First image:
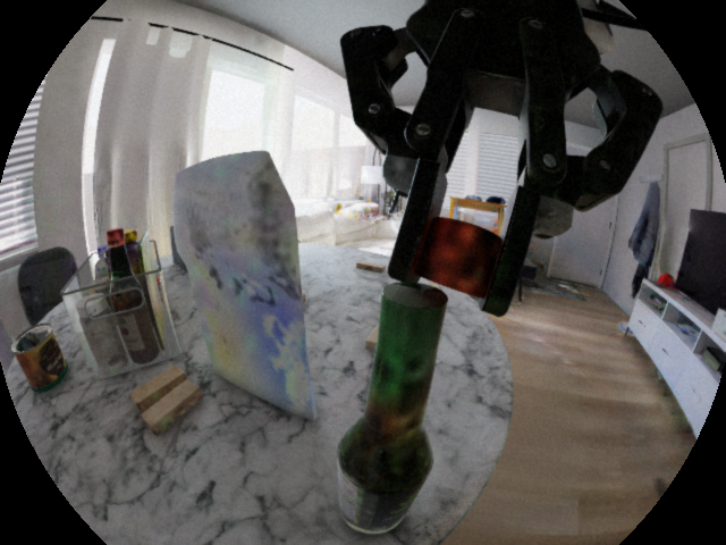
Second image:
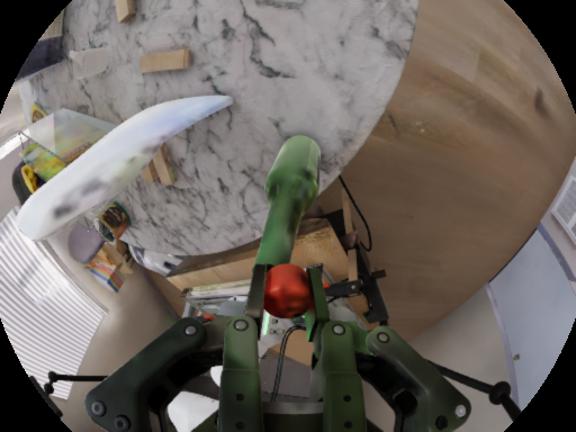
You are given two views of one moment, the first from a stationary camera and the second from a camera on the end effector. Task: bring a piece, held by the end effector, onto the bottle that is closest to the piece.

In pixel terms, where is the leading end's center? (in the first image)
(451, 285)

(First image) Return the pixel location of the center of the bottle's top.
(415, 293)

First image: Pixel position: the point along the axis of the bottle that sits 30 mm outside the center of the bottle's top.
(425, 196)

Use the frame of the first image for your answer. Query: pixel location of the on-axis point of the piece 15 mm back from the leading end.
(465, 239)

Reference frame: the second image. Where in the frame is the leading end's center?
(286, 280)

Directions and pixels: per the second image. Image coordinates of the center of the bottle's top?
(269, 274)

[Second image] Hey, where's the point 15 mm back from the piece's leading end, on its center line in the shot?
(287, 300)

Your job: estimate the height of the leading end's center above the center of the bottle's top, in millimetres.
3.9 mm

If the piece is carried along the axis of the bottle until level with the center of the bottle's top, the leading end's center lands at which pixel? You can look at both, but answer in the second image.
(287, 275)

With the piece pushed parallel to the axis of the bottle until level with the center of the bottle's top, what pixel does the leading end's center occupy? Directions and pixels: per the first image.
(449, 296)

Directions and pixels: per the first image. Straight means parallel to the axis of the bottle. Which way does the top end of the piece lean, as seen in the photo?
Right

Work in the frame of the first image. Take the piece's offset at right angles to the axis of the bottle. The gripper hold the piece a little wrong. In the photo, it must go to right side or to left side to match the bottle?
Left side

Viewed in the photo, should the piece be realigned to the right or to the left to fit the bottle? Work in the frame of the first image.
Left

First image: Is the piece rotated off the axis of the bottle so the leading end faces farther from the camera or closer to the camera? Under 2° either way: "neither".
Closer
